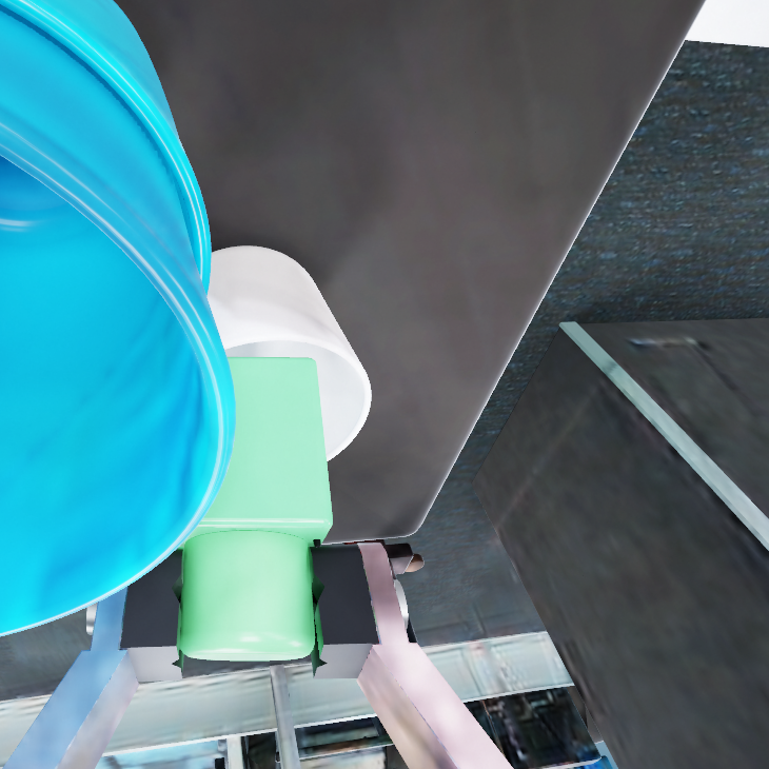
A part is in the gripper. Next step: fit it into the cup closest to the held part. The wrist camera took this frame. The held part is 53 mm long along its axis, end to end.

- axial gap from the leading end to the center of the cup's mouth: 5 mm
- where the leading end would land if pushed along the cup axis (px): (243, 370)
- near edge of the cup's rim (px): (248, 342)
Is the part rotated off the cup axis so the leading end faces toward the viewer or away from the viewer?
toward
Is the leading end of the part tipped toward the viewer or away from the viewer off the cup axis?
toward
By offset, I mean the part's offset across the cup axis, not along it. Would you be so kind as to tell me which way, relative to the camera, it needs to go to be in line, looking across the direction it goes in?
Away from the camera
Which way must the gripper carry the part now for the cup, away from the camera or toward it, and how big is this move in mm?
Away from the camera, 20 mm.
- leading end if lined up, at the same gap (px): (264, 434)
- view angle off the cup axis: 53°
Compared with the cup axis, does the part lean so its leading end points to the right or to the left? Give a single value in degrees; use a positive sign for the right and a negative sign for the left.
+9
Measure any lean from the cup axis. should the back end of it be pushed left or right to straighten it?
right
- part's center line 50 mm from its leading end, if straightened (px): (285, 615)
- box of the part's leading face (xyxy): [177, 353, 317, 414]
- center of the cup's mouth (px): (261, 418)
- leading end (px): (246, 386)
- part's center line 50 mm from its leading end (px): (246, 636)
